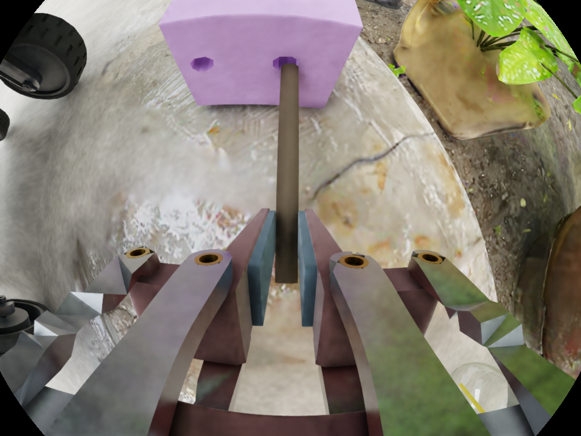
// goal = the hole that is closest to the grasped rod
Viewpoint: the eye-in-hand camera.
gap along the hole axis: 3 mm
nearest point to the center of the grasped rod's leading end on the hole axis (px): (285, 66)
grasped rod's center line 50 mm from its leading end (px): (288, 128)
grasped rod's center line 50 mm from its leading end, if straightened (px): (288, 131)
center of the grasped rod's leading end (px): (289, 68)
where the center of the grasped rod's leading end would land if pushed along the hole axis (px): (289, 65)
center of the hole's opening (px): (285, 63)
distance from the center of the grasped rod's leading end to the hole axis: 3 mm
